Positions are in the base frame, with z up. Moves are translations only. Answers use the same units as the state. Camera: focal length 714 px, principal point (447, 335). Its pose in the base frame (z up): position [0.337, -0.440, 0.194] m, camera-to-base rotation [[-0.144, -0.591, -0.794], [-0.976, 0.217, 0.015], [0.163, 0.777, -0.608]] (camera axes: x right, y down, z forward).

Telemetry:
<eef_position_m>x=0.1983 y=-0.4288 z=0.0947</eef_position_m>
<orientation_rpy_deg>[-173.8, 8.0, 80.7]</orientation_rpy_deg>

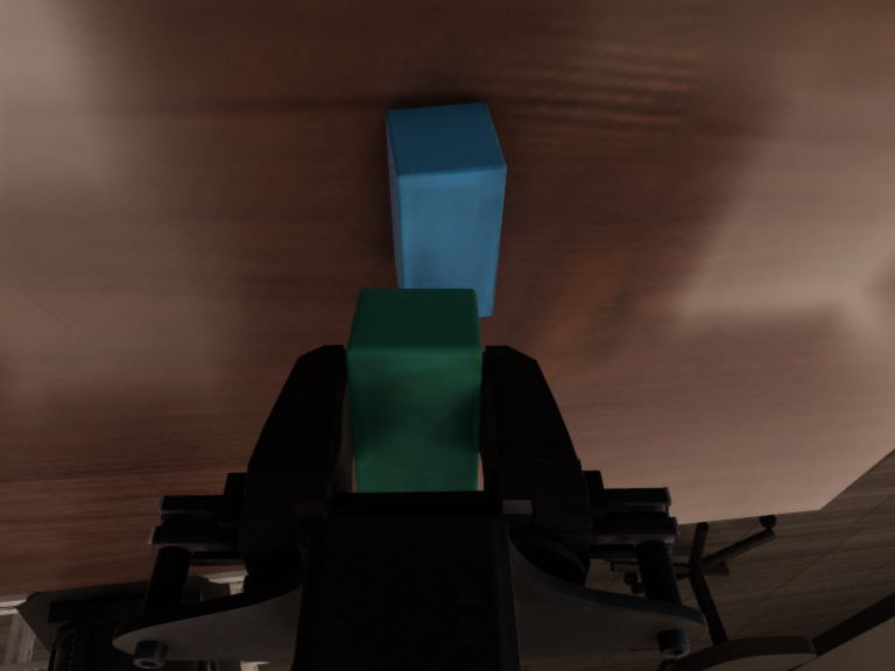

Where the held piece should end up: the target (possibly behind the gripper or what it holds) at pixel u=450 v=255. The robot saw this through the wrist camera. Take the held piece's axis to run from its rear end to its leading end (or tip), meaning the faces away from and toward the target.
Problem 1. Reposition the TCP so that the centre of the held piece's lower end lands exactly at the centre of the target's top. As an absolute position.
x=0.2089 y=-0.4449 z=0.0599
